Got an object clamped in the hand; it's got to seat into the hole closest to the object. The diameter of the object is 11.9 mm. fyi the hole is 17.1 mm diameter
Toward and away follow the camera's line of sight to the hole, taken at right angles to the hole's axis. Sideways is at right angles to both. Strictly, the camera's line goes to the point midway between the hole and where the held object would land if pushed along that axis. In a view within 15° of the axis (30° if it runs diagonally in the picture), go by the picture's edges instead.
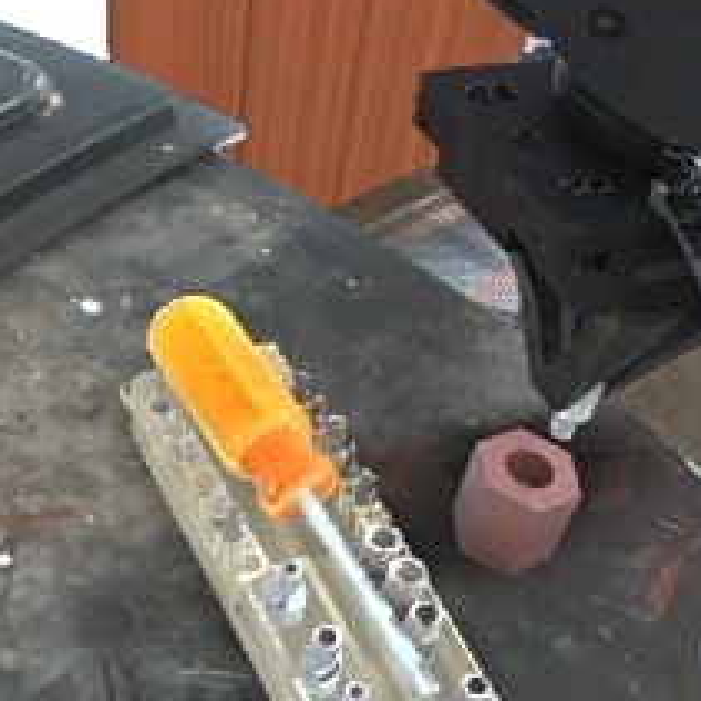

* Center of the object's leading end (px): [560, 431]
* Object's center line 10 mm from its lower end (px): [570, 410]
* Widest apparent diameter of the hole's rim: 53 px
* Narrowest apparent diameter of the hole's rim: 35 px
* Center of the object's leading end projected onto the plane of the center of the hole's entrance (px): [537, 482]
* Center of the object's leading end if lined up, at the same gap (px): [552, 417]
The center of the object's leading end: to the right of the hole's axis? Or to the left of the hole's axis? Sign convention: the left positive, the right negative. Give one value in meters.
-0.0040
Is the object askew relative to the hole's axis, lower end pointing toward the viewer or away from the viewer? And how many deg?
Unclear from this view: probably between 10 deg toward and 22 deg away. A closer look or another angle would help.
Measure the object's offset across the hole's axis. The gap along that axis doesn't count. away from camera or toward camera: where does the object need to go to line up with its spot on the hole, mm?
away from camera, 4.4 mm
